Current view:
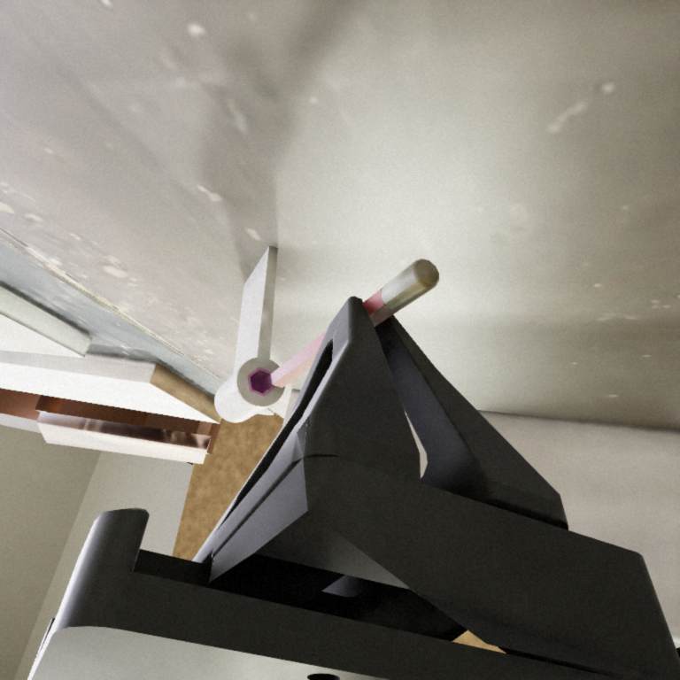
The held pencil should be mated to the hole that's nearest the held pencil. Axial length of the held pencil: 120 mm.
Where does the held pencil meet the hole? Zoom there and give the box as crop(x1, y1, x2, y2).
crop(230, 330, 330, 430)
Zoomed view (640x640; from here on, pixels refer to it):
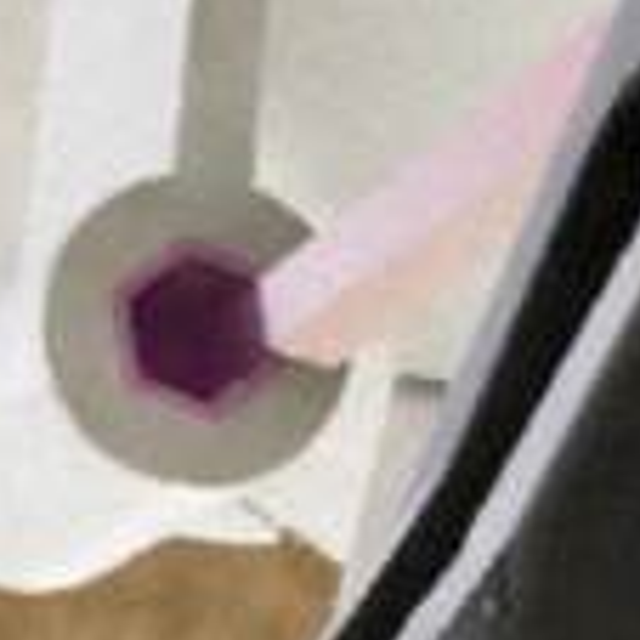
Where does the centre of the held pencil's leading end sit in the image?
(271, 339)
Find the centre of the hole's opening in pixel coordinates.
(200, 329)
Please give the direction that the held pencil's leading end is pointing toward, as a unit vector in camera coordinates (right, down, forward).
[-0.41, 0.29, 0.87]
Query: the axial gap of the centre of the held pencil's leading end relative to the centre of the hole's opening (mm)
1 mm
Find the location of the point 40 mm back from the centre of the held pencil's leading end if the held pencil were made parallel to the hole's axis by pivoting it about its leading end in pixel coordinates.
(462, 204)
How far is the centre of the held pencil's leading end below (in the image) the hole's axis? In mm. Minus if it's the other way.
+1
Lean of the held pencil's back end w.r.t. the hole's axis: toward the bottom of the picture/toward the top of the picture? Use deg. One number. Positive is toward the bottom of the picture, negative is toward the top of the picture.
-2
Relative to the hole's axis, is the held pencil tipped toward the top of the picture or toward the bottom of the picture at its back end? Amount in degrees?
up, 2°
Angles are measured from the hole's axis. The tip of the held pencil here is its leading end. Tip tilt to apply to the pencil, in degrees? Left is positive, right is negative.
-2°
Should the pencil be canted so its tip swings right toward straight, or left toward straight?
Right
